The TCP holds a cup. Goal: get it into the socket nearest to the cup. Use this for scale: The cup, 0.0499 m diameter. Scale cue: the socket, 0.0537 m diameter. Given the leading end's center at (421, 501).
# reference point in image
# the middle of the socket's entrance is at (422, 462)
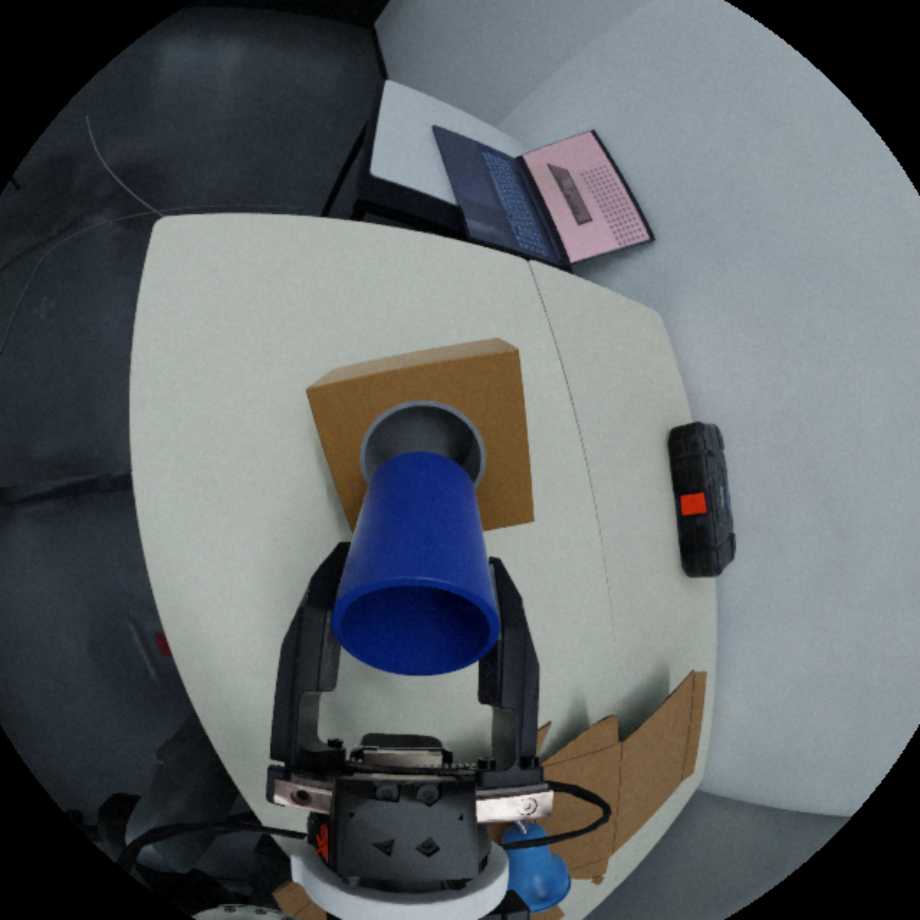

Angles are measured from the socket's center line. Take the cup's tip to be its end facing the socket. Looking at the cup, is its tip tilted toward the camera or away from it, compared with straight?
toward
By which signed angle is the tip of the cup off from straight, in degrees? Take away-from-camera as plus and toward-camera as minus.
-2°
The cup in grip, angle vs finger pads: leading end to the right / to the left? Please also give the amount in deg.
Right, 1 degree
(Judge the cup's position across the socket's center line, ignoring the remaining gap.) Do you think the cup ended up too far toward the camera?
No
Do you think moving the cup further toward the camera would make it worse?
No
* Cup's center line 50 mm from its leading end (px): (417, 579)
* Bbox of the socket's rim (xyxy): [364, 405, 480, 511]
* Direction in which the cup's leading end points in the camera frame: [-0.06, -0.45, 0.89]
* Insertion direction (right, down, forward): [-0.08, -0.41, 0.91]
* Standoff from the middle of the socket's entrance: 9.6 mm
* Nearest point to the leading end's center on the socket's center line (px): (422, 471)
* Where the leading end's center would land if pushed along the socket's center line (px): (421, 490)
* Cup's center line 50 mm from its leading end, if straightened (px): (419, 576)
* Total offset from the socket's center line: 15.1 mm
